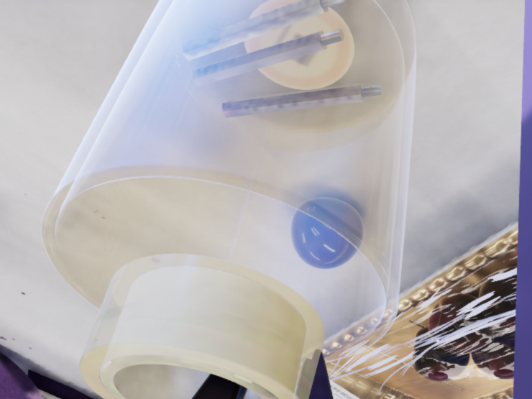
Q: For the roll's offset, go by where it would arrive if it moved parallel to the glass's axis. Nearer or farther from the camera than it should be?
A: nearer
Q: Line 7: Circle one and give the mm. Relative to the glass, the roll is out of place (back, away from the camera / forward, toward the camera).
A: Forward, toward the camera, 17 mm
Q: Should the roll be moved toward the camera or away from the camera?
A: away from the camera
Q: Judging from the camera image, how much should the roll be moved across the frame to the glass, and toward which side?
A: 1 mm toward the left
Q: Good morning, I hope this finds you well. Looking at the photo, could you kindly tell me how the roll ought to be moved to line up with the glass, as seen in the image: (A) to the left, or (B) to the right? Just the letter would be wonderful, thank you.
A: A
